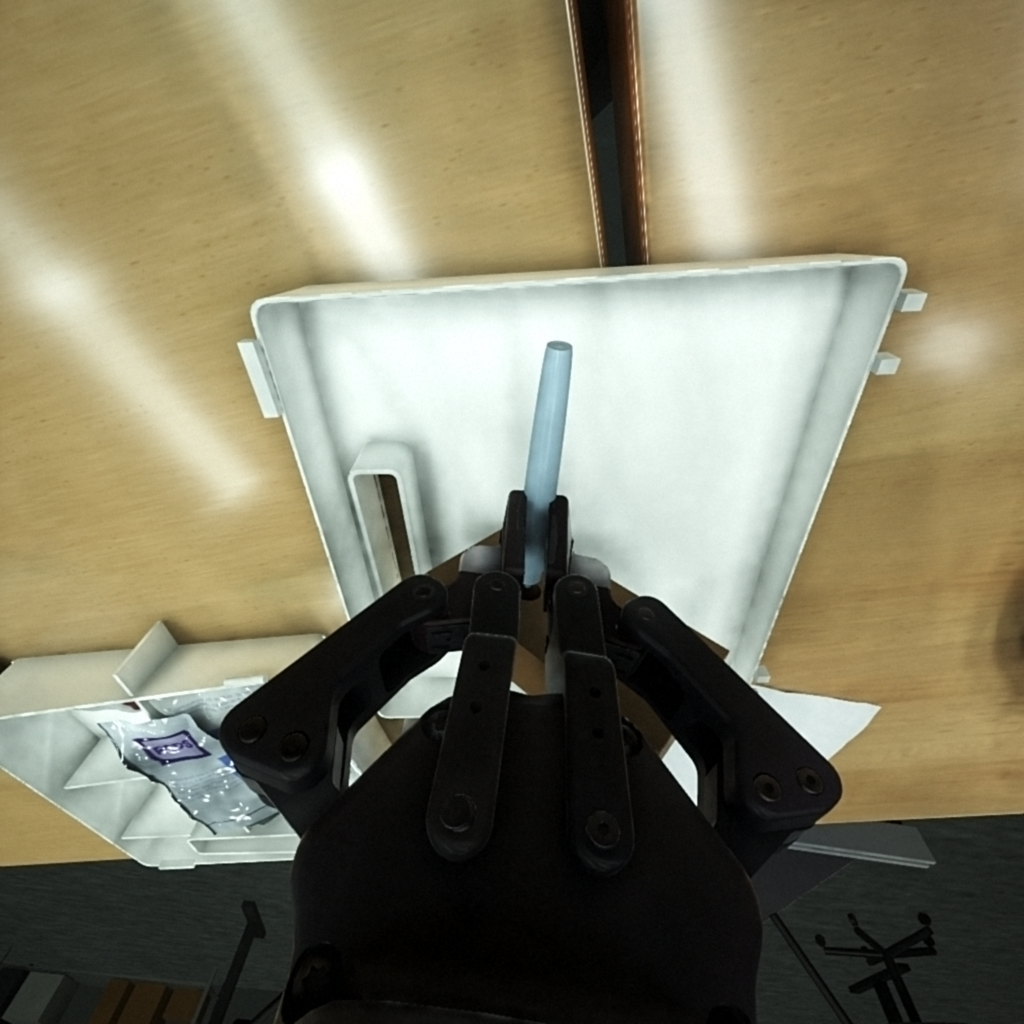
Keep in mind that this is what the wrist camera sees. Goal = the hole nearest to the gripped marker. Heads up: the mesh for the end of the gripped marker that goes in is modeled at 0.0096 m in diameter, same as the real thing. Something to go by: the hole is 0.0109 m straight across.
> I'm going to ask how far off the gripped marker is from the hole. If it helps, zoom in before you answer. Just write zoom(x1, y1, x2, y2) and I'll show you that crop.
zoom(480, 520, 590, 630)
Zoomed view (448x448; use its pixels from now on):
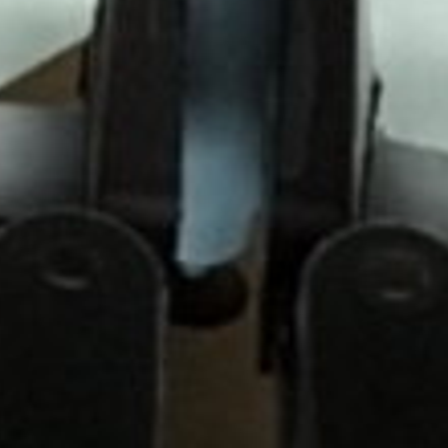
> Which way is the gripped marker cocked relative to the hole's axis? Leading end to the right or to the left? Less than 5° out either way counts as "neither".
neither
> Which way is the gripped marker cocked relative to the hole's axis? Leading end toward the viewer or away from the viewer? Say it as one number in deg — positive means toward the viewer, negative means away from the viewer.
-6
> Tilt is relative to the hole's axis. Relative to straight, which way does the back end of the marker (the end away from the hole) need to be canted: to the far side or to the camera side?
Far side
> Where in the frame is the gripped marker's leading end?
(193, 271)
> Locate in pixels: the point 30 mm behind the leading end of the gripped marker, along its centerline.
(224, 49)
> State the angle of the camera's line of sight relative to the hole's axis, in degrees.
47°
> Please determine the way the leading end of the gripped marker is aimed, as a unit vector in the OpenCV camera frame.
[-0.07, 0.76, 0.65]
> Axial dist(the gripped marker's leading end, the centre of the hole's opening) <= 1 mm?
Yes
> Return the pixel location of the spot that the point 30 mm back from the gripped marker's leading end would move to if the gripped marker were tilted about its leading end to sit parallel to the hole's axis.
(230, 27)
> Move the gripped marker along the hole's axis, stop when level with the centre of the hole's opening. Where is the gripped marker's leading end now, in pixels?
(193, 273)
